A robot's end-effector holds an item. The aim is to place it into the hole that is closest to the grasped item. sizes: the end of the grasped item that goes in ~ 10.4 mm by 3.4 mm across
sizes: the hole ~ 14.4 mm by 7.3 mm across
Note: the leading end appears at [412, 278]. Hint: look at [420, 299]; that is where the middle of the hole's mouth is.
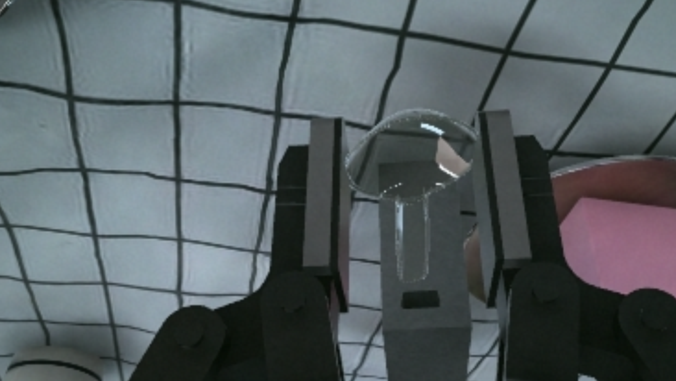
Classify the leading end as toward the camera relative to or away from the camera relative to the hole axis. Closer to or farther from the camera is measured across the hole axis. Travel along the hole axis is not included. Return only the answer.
away
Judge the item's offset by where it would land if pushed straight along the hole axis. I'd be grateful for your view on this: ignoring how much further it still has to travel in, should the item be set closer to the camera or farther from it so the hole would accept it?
closer
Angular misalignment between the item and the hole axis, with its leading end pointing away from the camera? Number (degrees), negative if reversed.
15
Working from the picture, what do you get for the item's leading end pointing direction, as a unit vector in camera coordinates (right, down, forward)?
[0.04, 0.32, 0.95]
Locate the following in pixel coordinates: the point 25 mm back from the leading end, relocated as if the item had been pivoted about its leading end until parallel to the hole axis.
[411, 240]
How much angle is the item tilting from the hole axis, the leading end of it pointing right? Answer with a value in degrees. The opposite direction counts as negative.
0
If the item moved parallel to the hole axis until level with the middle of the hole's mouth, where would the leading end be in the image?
[413, 286]
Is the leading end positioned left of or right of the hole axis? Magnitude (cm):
left, 0.26 cm
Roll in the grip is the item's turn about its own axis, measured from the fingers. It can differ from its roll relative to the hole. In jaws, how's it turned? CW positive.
-8°
